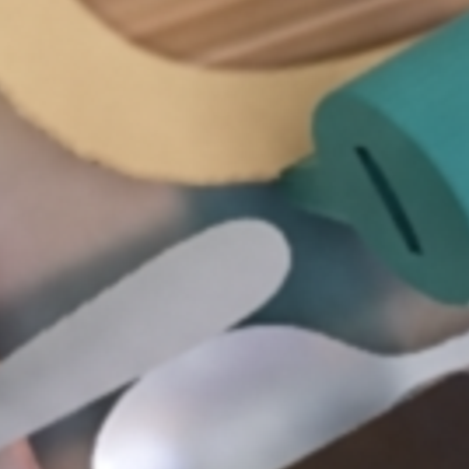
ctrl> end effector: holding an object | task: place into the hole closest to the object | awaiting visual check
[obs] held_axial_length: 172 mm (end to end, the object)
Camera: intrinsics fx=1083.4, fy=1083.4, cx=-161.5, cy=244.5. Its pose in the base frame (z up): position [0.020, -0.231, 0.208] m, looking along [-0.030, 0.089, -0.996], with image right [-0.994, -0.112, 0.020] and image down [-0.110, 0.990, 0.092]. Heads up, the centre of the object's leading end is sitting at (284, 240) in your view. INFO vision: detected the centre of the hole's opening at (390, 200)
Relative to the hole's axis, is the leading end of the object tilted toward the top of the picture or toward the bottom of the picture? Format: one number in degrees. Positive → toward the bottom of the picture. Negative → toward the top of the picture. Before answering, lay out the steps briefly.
Leading end at (284, 240)
50 mm back along its center line: (5, 399)
If it were straight, that would be at (5, 401)
The difference has a component of 1.5 px toward the top of the picture
At about 6.53 px/mm, that's 1.5 / 6.53 = 0.2 mm
Its back end leans asin(0.2 / 50) = 0° that way
=> 0
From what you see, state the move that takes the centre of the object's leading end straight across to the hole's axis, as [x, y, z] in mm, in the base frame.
[-2.0, 2.6, -0.6]
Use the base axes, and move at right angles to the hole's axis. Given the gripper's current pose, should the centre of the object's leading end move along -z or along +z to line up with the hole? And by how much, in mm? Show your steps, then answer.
Move toward the bottom of the picture ≈ 3.0 mm, along [-0.57, 0.76, 0.29]
Move to the far side ≈ 1.6 mm, along [-0.18, 0.23, -0.96]
z: 3.0 × 0.29 + 1.6 × -0.96 = -0.7 mm
=> -z, 0.7 mm
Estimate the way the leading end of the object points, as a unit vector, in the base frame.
[-0.81, -0.59, -0.03]
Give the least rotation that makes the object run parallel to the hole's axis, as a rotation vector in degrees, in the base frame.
[-1, 1, 1]
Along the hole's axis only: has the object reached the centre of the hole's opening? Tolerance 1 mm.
no
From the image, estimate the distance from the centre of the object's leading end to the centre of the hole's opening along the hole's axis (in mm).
17.5 mm
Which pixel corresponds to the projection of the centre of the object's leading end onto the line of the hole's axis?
(292, 257)
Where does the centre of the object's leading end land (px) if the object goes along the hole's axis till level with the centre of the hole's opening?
(383, 182)
